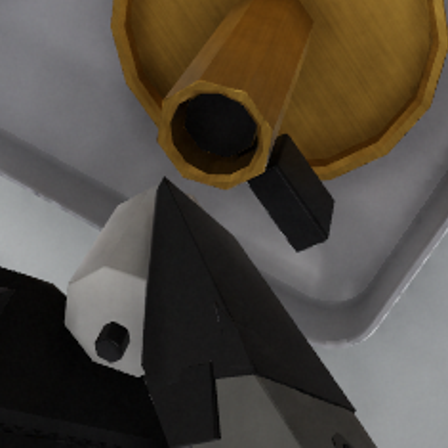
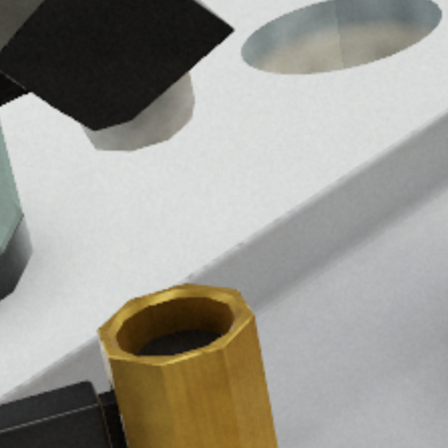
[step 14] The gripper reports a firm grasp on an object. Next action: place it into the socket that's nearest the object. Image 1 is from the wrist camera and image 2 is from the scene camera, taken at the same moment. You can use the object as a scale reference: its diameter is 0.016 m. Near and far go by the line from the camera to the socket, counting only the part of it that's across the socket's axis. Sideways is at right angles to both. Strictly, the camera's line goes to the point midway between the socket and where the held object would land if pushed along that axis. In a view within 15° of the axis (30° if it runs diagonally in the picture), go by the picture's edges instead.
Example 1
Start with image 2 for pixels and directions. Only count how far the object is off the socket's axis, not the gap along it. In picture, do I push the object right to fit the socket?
No

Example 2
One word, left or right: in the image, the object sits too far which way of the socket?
right

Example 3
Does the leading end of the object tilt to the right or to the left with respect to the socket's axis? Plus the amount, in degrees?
0 degrees

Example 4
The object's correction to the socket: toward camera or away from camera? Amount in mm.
Away from camera, 2 mm.

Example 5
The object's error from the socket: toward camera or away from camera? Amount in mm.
Toward camera, 2 mm.
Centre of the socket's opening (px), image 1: (212, 136)
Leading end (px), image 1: (169, 226)
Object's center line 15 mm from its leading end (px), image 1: (139, 288)
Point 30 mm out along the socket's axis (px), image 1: (167, 220)
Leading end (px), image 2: (139, 129)
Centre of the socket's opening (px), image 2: (173, 321)
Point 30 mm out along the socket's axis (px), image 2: (138, 148)
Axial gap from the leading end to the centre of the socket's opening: 34 mm
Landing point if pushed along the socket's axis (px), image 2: (179, 327)
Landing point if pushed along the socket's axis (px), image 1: (220, 130)

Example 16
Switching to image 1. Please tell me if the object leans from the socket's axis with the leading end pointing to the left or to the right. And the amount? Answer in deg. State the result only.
1 degree left

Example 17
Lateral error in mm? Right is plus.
1 mm
